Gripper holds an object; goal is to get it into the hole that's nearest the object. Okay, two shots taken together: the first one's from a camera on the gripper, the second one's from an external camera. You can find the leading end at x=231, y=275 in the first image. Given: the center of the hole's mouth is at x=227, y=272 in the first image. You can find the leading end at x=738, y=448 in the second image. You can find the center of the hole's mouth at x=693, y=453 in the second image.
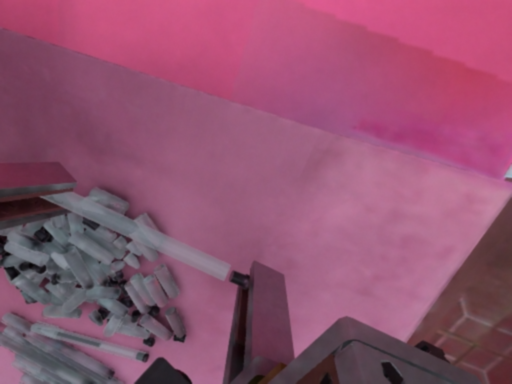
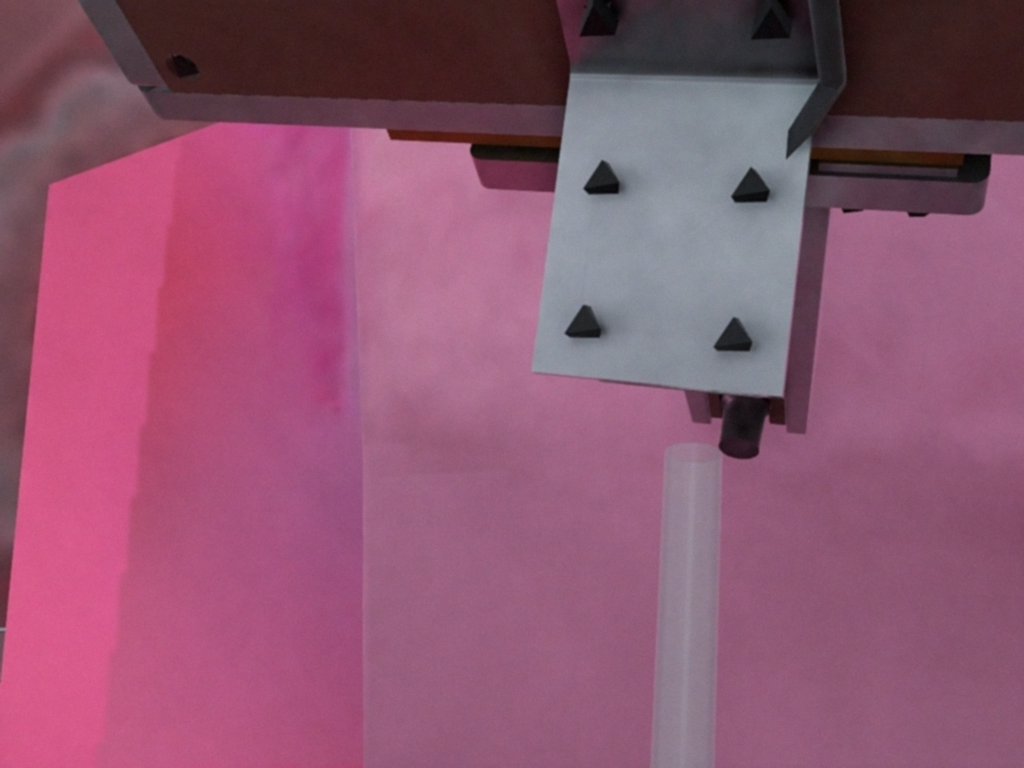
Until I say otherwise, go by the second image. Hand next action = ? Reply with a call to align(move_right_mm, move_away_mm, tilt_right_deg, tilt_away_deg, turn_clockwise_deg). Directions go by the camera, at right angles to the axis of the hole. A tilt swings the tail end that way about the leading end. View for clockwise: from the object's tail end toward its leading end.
align(-7.6, -6.2, -7, -10, 0)
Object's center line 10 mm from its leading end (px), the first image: x=246, y=281
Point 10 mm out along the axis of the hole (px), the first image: x=243, y=280
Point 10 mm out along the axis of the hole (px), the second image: x=695, y=398
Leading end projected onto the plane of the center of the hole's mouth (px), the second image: x=738, y=467
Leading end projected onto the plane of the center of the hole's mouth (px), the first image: x=226, y=273
